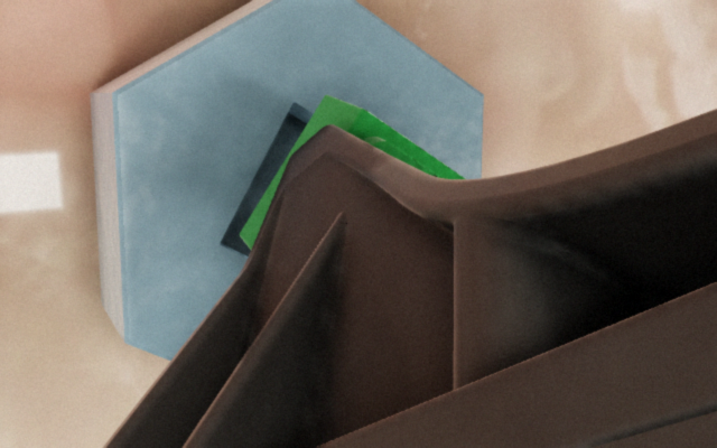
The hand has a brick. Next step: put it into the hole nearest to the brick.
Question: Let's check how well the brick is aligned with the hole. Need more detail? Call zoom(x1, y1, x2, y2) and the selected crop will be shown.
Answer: zoom(190, 50, 570, 430)
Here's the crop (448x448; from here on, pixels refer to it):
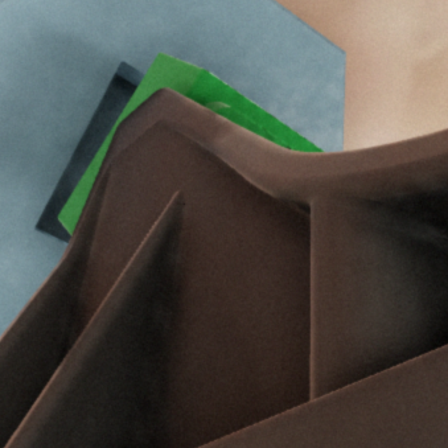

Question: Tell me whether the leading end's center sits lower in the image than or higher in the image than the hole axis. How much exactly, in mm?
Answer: higher, 2.5 mm

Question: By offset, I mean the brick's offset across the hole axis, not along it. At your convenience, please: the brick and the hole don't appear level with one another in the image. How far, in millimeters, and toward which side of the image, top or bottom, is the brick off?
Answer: Toward the top, 2.5 mm

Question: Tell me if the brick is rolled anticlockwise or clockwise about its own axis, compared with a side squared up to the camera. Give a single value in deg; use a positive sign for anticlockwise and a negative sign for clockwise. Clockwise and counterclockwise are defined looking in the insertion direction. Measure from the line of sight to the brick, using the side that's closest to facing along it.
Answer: +4.2

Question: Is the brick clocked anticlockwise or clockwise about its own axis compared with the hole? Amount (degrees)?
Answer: clockwise, 1.3 degrees

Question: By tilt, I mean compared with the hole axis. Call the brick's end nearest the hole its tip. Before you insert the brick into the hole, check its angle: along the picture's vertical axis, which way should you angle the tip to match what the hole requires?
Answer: Down

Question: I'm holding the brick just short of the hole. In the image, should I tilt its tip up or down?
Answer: Down

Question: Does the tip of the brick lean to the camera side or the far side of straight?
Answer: It leans to the far side, by 1.6°.

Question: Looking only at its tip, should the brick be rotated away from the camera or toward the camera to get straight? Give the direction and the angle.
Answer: Toward the camera, 1.6°

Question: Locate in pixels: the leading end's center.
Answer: (183, 180)

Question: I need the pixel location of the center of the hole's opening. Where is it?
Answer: (154, 186)

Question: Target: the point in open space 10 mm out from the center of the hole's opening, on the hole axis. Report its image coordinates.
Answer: (178, 193)

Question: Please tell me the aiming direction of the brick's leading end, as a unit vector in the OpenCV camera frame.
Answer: [-0.37, -0.28, 0.88]

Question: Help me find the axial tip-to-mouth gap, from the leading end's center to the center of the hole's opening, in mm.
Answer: 10.0 mm

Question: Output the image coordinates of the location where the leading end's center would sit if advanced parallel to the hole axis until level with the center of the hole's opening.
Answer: (159, 173)
